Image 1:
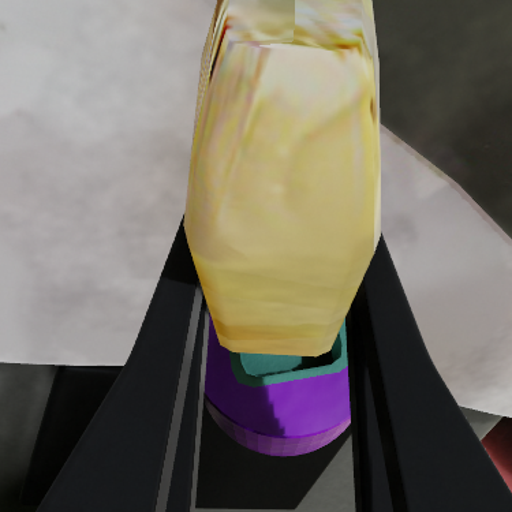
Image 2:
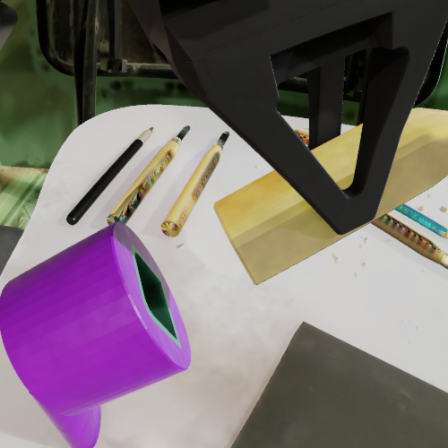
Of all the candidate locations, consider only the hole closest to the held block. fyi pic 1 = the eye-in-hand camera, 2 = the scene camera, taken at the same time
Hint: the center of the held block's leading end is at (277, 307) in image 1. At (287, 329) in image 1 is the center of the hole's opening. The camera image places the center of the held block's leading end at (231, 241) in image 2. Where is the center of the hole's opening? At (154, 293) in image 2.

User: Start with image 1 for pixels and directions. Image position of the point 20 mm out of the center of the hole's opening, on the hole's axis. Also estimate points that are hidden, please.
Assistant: (289, 308)
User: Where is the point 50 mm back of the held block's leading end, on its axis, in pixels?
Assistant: (280, 237)
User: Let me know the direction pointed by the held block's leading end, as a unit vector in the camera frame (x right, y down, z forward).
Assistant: [0.00, 0.40, 0.92]
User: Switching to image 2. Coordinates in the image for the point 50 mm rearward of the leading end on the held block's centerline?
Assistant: (356, 173)
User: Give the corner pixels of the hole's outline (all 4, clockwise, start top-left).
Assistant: (132, 247), (160, 281), (177, 340), (147, 309)
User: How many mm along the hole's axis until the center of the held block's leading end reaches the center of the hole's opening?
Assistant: 32 mm
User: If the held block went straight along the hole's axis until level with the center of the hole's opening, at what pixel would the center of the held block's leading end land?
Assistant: (149, 281)
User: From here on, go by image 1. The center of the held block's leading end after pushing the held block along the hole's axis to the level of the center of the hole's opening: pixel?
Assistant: (274, 341)
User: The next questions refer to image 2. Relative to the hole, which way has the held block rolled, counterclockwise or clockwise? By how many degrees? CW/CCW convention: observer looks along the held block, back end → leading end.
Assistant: clockwise, 13.0 degrees
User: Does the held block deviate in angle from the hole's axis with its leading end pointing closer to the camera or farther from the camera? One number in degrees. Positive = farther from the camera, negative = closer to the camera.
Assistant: 1.6
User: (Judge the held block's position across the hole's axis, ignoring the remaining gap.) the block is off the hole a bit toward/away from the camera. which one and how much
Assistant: away, 1 mm
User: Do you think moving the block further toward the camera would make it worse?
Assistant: No
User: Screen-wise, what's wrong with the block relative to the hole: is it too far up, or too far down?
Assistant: It's too far up on the screen.
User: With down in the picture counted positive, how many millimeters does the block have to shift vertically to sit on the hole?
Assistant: 5 mm
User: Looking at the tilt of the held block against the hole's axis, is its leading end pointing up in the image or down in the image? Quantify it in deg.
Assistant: down, 2.4 degrees
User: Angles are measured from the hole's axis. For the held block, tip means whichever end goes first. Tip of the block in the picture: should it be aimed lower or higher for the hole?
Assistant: higher
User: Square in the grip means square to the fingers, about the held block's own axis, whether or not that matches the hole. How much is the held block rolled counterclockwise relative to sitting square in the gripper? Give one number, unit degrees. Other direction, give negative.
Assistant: -2.3
